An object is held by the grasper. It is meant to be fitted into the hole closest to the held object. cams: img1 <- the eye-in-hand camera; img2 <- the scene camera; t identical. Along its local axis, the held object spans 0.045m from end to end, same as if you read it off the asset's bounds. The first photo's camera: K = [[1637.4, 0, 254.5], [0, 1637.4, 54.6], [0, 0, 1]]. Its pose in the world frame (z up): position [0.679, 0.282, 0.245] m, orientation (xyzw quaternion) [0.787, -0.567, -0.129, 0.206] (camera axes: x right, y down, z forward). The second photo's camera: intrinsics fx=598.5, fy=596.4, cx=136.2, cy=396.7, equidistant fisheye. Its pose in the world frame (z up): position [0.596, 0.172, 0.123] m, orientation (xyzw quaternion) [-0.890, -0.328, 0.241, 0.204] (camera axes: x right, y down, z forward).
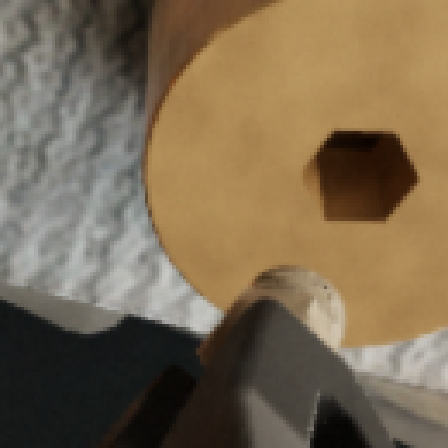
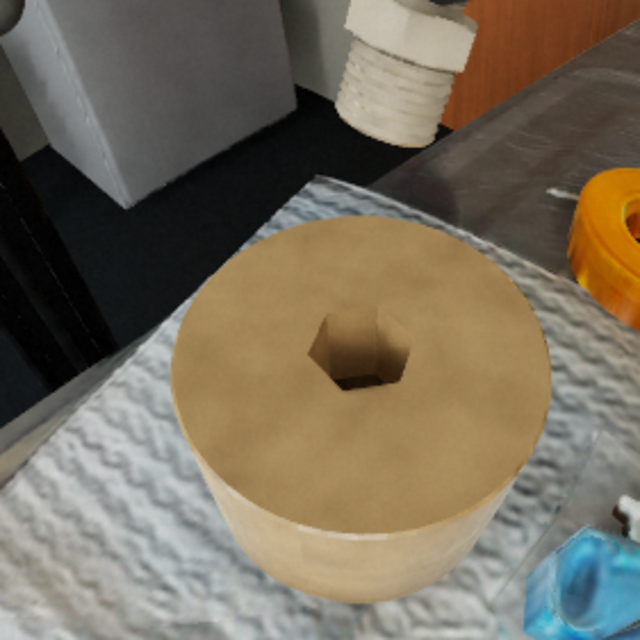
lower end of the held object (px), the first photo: [294, 314]
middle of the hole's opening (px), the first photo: [359, 177]
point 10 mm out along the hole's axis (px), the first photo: [365, 215]
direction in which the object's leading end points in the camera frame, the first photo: [0.22, -0.20, 0.95]
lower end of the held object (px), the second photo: [383, 124]
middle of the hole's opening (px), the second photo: [361, 346]
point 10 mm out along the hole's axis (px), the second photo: [361, 305]
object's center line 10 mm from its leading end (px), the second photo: [405, 54]
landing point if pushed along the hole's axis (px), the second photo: [384, 295]
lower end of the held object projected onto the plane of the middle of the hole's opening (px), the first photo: [281, 170]

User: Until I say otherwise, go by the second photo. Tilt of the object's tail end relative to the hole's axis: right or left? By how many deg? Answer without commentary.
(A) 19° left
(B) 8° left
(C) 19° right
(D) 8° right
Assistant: C

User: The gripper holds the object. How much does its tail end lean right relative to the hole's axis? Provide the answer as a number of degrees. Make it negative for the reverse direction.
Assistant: 19

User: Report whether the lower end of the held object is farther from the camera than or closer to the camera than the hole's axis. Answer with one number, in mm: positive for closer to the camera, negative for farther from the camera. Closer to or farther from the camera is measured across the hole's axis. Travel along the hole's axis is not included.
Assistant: -10.8

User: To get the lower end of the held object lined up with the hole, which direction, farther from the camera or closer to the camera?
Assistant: closer

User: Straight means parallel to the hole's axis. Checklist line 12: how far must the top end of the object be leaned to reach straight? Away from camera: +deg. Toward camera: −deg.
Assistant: -12°

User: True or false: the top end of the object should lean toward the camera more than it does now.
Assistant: True
